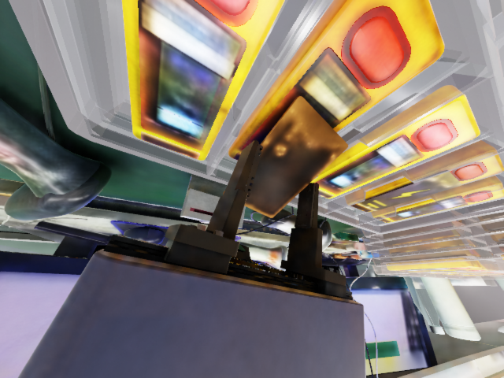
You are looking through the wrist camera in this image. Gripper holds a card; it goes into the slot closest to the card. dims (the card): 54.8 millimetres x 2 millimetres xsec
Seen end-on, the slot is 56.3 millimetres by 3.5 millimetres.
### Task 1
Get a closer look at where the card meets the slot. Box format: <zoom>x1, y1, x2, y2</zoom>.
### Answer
<zoom>120, 40, 430, 350</zoom>
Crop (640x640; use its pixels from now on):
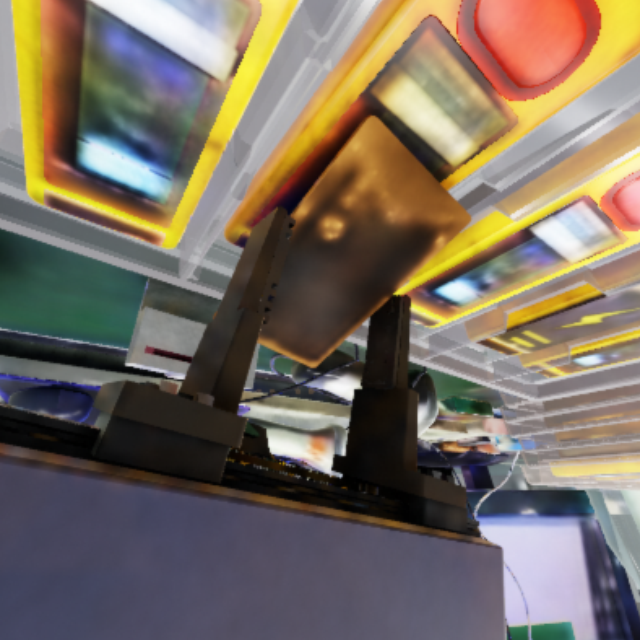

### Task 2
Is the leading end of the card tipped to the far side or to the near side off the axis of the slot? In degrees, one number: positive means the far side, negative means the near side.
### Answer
-21

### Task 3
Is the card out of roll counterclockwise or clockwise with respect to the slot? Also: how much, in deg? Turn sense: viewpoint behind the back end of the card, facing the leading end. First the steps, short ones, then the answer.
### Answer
Across its leading end, its midline runs from [211, 320] to [313, 367]
Matched to the slot, that would run from [211, 325] to [311, 361]
So it's rolled about 7° clockwise
Answer: clockwise, 7 degrees
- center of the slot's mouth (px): [197, 361]
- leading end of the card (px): [266, 345]
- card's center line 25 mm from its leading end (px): [303, 305]
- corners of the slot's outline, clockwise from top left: [154, 348], [236, 368], [235, 373], [152, 353]
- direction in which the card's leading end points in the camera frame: [-0.60, 0.69, 0.42]
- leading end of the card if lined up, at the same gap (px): [266, 347]
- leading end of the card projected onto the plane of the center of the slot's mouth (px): [198, 360]
